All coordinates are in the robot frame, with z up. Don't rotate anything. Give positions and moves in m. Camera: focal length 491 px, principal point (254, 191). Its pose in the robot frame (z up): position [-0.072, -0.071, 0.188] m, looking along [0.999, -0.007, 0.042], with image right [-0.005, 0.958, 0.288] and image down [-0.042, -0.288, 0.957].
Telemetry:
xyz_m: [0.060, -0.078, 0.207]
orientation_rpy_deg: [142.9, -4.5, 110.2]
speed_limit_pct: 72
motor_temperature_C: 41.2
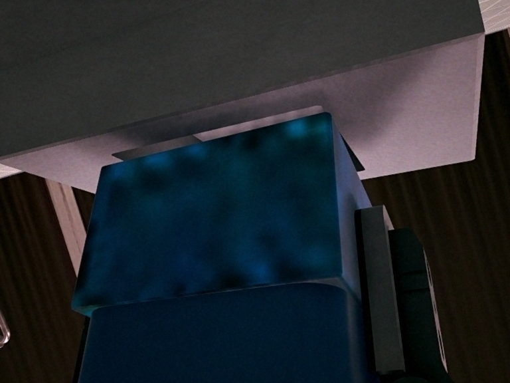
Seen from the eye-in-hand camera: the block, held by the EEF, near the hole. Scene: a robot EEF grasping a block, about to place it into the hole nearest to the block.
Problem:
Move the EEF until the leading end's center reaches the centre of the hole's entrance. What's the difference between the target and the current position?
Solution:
[0.018, 0.002, -0.011]

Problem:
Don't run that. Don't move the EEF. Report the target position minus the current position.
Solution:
[0.000, 0.000, 0.000]
